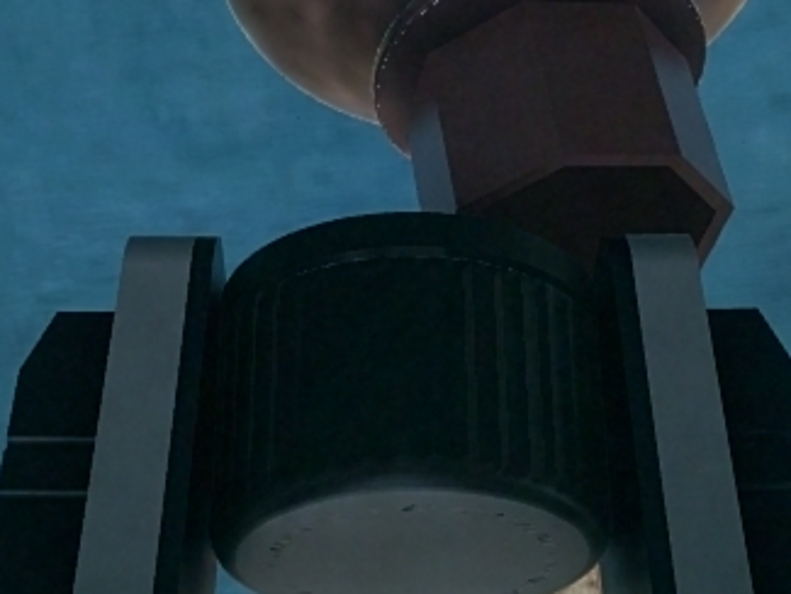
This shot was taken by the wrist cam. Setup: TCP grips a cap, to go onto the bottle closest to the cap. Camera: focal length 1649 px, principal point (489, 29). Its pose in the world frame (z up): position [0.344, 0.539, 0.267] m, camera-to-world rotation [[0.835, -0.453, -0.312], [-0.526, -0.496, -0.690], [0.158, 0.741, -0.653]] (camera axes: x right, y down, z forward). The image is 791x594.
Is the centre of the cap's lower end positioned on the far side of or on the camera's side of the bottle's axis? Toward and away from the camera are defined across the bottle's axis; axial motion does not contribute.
Camera's side
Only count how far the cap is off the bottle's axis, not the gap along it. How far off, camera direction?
2.3 mm too close to the camera.
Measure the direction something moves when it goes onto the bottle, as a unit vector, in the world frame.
[0.00, 0.00, -1.00]
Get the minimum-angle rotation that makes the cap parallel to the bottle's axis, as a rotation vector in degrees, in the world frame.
[0, 8, 0]
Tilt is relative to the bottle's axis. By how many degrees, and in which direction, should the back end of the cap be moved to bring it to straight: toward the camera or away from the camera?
4°, toward the camera
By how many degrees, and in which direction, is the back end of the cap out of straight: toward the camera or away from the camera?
4°, away from the camera
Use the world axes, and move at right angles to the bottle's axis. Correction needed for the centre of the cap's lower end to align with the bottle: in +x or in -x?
+x
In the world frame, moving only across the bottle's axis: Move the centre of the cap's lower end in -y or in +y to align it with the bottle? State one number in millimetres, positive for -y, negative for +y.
+8.5
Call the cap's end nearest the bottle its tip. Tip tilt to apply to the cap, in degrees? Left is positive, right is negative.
+7°
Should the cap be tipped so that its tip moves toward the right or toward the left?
Its tip should move toward the left.
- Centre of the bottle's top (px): (583, 245)
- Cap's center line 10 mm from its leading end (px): (411, 432)
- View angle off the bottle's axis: 57°
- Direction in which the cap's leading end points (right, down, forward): [-0.04, -0.80, 0.60]
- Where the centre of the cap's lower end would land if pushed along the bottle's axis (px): (402, 265)
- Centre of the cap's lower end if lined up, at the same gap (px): (594, 291)
